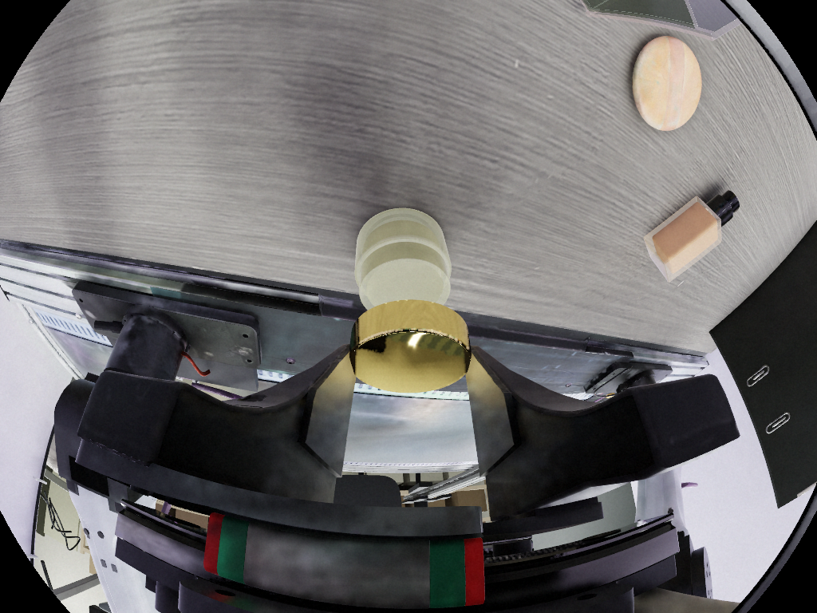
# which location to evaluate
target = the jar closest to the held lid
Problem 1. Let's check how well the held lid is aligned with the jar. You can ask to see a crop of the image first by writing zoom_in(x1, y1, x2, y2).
zoom_in(320, 220, 510, 410)
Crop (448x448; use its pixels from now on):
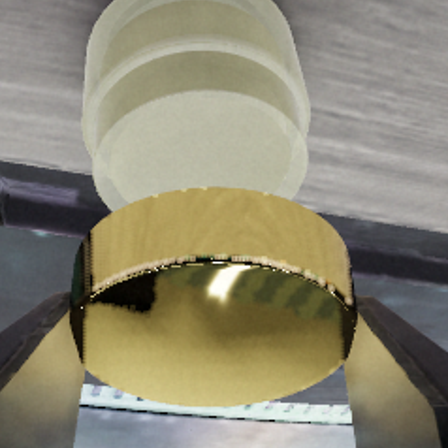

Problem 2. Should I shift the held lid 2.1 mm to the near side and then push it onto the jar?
Not yet. Tilt the held lid's back end 4° right, pivoting on its leading end. Then make that move, and slide it straight on.

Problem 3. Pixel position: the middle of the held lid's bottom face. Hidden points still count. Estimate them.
[212, 279]

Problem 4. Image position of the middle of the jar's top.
[201, 172]

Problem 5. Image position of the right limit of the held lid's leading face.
[349, 272]

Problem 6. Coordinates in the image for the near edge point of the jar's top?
[193, 90]

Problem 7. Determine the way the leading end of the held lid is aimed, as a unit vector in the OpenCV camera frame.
[-0.01, -0.75, 0.66]

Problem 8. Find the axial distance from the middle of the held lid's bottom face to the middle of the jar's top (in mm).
27.3 mm

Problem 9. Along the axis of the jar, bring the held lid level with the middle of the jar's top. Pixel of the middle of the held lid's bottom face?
[202, 178]

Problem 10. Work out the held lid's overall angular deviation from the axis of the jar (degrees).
4°
